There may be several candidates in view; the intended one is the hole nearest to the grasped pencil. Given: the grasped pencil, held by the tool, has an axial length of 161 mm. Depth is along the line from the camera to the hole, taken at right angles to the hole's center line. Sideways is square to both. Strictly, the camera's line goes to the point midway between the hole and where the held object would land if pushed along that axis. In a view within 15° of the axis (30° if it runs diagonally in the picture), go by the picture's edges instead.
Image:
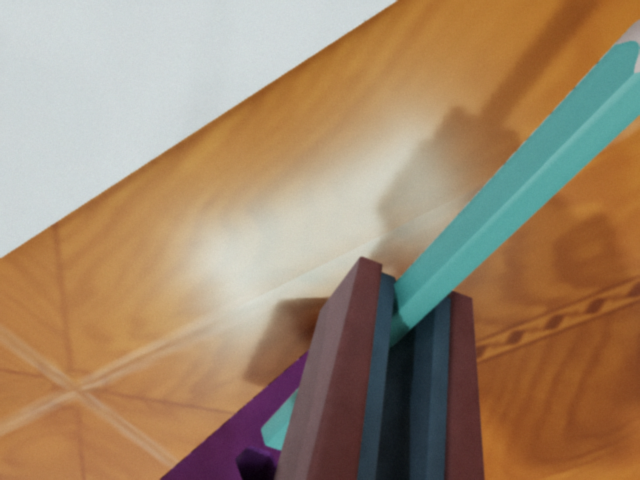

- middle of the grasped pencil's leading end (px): (275, 434)
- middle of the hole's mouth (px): (257, 466)
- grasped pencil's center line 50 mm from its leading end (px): (349, 360)
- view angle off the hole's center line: 35°
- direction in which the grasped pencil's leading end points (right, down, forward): [-0.36, 0.53, 0.77]
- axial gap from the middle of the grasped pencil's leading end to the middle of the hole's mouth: 20.2 mm
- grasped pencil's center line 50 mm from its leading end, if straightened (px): (345, 311)
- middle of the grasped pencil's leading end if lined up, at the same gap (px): (279, 427)
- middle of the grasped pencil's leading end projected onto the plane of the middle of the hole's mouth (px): (253, 473)
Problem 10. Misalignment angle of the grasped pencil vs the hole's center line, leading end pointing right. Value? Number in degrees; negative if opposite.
-7
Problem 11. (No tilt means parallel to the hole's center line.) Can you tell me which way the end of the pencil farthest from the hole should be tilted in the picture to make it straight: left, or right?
Left
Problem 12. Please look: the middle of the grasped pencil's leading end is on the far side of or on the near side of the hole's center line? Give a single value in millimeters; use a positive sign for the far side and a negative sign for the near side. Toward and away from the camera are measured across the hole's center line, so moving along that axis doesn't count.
-2.8
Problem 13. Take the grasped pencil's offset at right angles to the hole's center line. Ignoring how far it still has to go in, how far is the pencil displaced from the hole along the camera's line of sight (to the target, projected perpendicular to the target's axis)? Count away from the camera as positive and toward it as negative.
-2.8 mm
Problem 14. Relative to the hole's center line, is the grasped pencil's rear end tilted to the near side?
yes
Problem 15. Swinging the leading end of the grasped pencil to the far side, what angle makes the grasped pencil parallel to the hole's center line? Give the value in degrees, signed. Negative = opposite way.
-13
